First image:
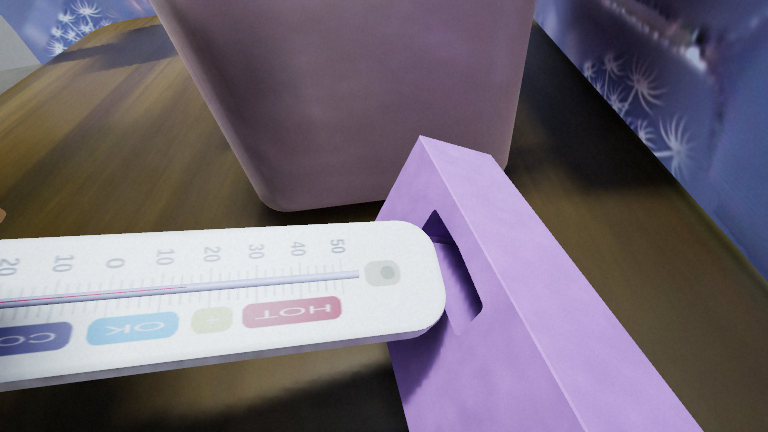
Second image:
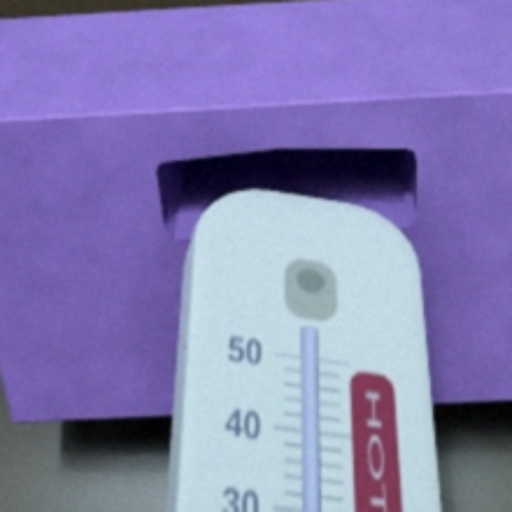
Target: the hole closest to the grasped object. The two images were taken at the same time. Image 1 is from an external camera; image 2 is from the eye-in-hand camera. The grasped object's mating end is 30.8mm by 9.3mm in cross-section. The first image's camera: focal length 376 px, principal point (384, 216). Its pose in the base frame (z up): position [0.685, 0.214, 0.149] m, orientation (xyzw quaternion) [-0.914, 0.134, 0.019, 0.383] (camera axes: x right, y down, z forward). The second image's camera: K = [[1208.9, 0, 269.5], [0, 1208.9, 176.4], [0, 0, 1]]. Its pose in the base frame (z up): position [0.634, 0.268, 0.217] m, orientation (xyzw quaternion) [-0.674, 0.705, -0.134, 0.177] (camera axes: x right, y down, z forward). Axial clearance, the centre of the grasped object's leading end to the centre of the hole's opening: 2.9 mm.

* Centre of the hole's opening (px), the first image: (445, 265)
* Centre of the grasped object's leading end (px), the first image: (436, 274)
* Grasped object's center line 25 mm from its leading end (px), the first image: (345, 282)
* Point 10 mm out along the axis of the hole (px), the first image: (415, 262)
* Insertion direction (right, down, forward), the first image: [0.89, 0.15, 0.43]
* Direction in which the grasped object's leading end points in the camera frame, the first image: [0.97, -0.04, 0.25]
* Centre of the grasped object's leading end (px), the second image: (301, 213)
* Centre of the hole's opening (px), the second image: (287, 191)
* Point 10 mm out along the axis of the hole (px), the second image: (287, 233)
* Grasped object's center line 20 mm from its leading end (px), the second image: (302, 333)
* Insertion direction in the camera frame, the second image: [0.01, -0.54, 0.84]
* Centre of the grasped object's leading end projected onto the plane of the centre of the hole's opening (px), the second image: (301, 201)
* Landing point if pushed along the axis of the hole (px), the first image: (445, 274)
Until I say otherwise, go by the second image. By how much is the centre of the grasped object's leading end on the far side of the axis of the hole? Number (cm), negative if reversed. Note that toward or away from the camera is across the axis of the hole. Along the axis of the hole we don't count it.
0.2
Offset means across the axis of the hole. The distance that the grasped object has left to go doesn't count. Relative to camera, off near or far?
Far
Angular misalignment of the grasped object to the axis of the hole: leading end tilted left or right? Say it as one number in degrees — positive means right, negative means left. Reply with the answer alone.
0
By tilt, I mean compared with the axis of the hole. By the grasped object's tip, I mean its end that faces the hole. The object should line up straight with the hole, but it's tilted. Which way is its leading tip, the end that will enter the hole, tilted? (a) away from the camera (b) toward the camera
b
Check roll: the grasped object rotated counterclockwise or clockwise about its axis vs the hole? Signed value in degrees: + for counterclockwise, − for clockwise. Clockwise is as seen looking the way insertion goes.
-17
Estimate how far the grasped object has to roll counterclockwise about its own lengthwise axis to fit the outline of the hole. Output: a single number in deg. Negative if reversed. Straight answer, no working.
17
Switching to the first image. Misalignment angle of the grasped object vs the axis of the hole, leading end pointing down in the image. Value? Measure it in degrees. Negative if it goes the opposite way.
-10
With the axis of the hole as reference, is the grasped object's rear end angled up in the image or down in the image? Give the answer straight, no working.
Down
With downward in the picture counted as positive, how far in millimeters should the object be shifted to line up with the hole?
-2 mm
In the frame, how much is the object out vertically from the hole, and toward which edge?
2 mm, toward the bottom edge
